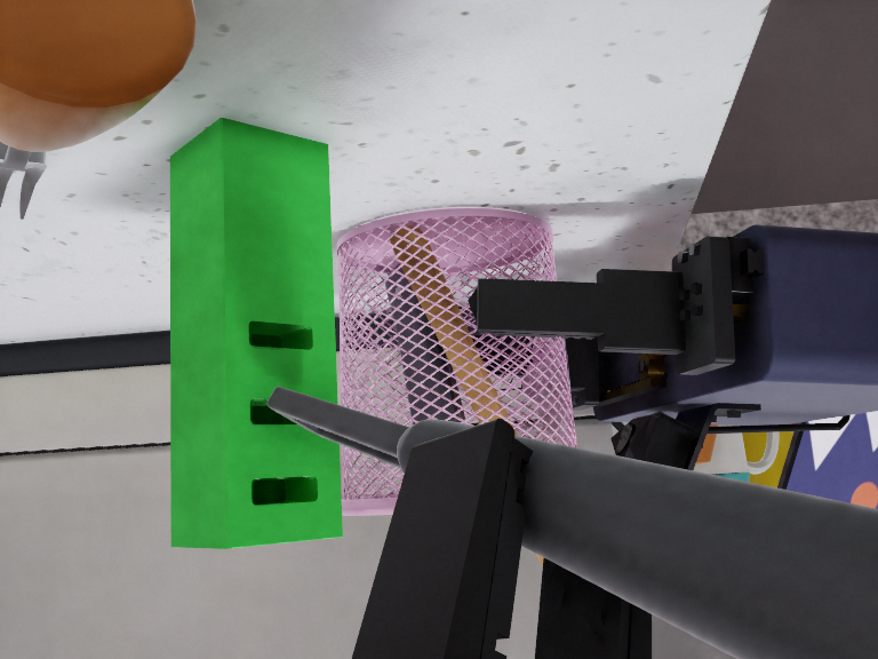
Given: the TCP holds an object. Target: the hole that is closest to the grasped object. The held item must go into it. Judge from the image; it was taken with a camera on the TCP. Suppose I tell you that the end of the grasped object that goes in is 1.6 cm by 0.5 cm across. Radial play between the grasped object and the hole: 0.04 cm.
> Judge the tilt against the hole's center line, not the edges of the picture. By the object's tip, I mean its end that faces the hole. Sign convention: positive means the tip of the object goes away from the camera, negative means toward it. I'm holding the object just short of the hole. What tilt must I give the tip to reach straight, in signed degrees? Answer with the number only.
-10

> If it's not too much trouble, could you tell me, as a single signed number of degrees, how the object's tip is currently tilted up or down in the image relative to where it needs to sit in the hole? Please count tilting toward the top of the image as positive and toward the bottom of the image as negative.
+13°

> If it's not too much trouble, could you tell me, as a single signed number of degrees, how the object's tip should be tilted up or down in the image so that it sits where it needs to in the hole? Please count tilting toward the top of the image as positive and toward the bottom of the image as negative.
-13°

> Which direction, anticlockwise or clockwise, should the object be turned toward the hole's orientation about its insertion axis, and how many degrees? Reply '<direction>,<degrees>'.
anticlockwise,27

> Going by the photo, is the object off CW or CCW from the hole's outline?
It's off 27° CW.
